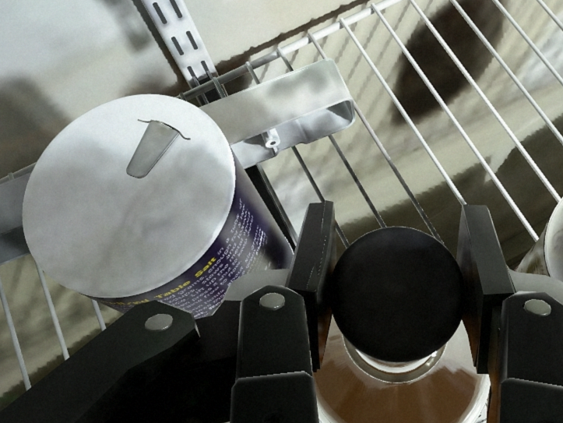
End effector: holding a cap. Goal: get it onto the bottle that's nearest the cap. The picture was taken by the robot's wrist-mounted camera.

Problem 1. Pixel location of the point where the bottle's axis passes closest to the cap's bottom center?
[395, 306]
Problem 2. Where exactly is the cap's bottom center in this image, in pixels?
[395, 297]
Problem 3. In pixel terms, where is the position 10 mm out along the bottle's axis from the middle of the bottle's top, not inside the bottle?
[395, 310]
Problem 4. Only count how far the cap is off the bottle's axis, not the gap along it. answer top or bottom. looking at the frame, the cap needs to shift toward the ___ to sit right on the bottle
bottom
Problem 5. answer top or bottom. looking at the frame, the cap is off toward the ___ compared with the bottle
top
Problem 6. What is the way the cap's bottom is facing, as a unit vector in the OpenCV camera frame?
[0.06, 0.26, 0.96]
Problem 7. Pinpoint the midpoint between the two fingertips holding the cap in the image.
[395, 237]
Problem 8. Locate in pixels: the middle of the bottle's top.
[395, 318]
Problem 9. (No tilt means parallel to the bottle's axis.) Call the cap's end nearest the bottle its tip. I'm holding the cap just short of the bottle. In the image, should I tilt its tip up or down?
Down
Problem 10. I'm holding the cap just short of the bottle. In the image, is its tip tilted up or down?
Up
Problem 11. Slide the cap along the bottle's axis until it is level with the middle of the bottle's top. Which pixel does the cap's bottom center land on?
[395, 310]
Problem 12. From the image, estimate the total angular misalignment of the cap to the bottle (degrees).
7°
